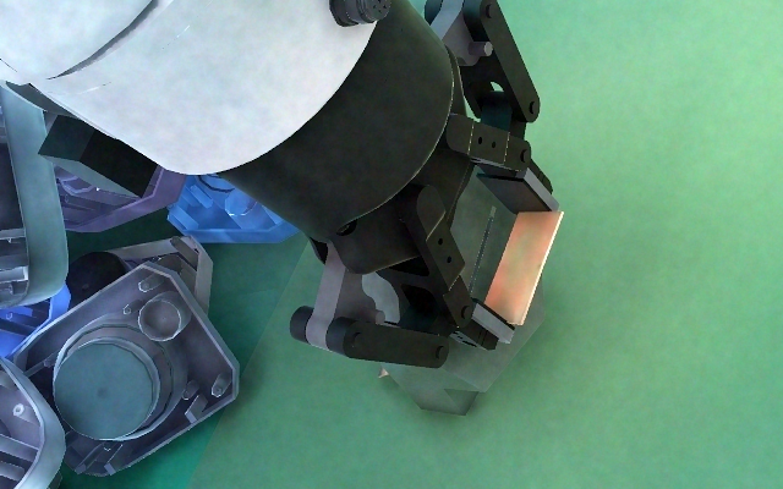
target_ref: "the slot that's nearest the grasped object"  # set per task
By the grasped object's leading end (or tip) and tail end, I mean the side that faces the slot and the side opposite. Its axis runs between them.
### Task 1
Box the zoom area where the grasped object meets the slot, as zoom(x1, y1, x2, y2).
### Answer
zoom(390, 120, 600, 330)
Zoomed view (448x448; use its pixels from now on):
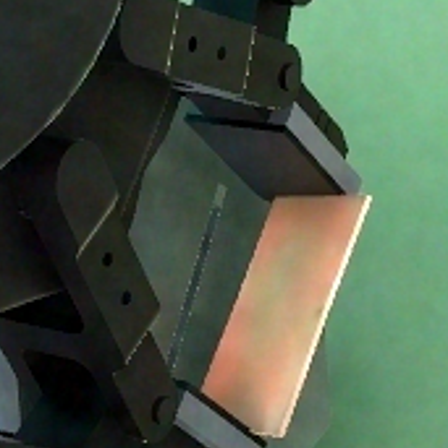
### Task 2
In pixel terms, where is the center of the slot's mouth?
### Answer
[183, 318]
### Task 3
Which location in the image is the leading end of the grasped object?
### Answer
[234, 307]
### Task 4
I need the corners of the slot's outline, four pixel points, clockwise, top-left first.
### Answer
[213, 202], [220, 207], [152, 440], [144, 435]
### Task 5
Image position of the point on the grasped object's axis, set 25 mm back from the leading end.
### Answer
[324, 309]
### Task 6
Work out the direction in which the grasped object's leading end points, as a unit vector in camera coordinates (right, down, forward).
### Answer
[-0.58, 0.00, 0.82]
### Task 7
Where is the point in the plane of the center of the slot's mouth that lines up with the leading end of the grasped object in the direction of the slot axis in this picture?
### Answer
[196, 309]
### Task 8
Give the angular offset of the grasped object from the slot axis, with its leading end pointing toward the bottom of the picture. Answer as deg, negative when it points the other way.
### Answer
-3
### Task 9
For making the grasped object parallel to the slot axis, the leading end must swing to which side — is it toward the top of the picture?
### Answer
No
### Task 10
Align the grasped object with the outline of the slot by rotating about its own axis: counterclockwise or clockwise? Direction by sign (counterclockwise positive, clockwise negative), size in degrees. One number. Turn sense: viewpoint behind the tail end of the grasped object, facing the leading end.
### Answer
1
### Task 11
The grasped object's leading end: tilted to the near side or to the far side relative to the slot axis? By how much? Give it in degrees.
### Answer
Far side, 7 deg
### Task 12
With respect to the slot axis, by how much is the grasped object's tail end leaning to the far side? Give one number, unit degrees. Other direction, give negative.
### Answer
-7
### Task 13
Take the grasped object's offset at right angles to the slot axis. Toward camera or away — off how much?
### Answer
4 mm away from the camera.
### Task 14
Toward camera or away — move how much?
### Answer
4 mm toward the camera.
